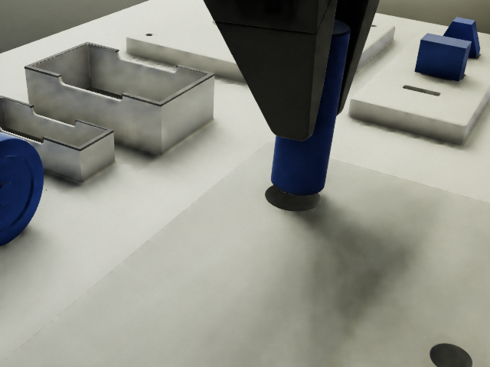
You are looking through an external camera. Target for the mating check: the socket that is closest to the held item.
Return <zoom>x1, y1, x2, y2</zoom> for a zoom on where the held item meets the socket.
<zoom>240, 120, 350, 230</zoom>
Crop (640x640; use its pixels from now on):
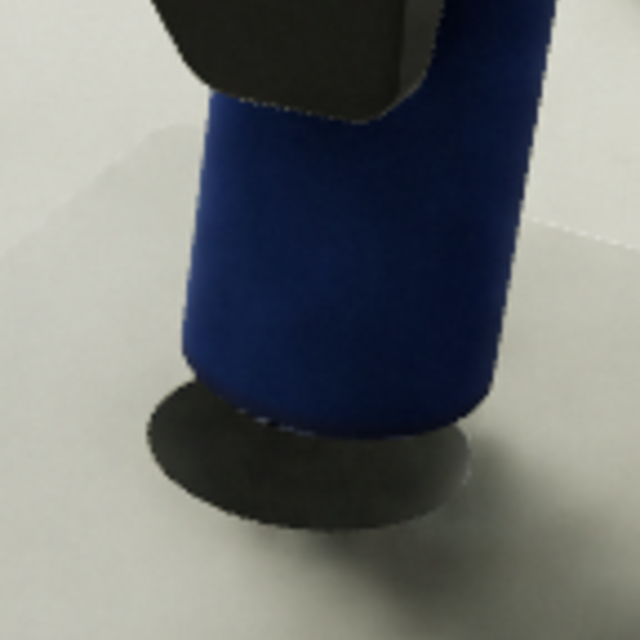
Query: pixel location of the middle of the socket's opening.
[309, 442]
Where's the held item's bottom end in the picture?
[336, 362]
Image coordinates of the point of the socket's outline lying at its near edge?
[299, 527]
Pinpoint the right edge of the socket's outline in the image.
[470, 459]
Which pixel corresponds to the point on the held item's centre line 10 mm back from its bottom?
[360, 194]
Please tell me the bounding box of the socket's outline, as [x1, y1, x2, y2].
[150, 361, 467, 528]
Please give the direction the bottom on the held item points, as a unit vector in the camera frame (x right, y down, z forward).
[-0.08, 0.85, 0.51]
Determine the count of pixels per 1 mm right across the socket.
19.1
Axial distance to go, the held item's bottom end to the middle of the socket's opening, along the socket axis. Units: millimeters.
4.2 mm
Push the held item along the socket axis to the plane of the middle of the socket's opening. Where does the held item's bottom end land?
[328, 430]
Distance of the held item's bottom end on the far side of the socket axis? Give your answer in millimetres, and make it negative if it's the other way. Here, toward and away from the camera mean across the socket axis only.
+1.4
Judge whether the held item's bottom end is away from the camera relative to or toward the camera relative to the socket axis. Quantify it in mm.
away, 1.4 mm
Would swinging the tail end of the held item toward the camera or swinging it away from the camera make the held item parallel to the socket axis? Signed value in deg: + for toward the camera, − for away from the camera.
-1
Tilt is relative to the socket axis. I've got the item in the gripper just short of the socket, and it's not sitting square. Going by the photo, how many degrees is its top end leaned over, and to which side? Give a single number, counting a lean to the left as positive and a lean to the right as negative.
-2°
